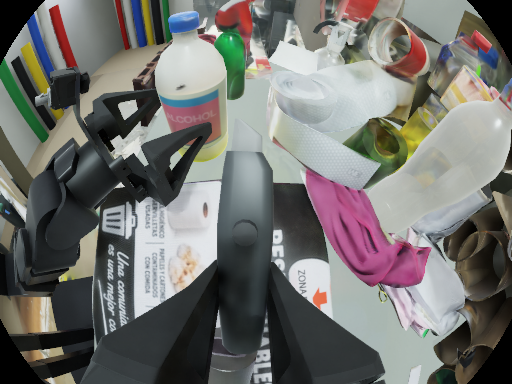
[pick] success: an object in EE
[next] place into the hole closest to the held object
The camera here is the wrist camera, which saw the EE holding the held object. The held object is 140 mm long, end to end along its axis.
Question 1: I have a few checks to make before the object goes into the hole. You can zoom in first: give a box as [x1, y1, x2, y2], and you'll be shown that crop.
[120, 164, 340, 384]
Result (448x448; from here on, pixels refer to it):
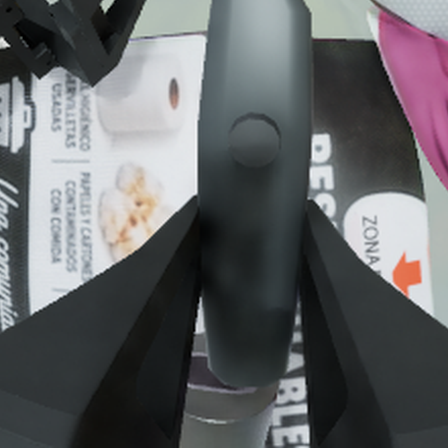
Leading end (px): (248, 376)
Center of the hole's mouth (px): (217, 372)
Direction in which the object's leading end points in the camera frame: [-0.05, 0.99, 0.09]
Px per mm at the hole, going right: 2.7
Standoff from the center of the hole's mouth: 13.1 mm
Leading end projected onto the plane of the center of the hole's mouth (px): (244, 397)
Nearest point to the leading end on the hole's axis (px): (219, 351)
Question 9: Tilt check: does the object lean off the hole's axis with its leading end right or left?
Right
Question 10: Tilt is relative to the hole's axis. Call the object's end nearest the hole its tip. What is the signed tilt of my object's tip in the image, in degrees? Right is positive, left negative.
4.6°
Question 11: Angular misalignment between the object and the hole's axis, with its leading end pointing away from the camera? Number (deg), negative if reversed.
-0.4
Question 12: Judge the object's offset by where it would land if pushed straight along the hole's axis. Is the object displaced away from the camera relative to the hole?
No
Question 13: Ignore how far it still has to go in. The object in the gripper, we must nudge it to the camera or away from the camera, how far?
Away from the camera, 10.4 mm.
